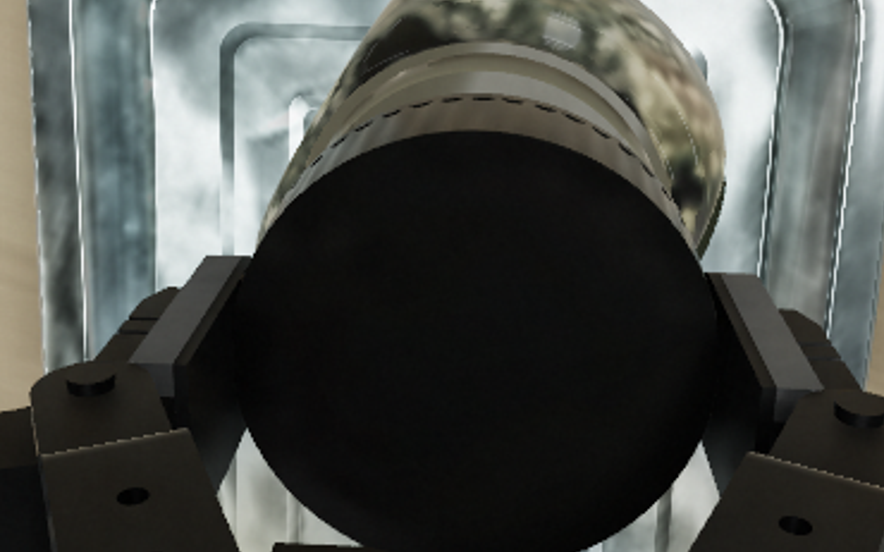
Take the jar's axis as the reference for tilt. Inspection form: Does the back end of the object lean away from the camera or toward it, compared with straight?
The back end leans 7° away from the camera.
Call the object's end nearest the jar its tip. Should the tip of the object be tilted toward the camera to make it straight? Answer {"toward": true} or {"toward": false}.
{"toward": false}
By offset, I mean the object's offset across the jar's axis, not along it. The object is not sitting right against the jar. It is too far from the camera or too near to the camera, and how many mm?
Too far from the camera, by 5.6 mm.
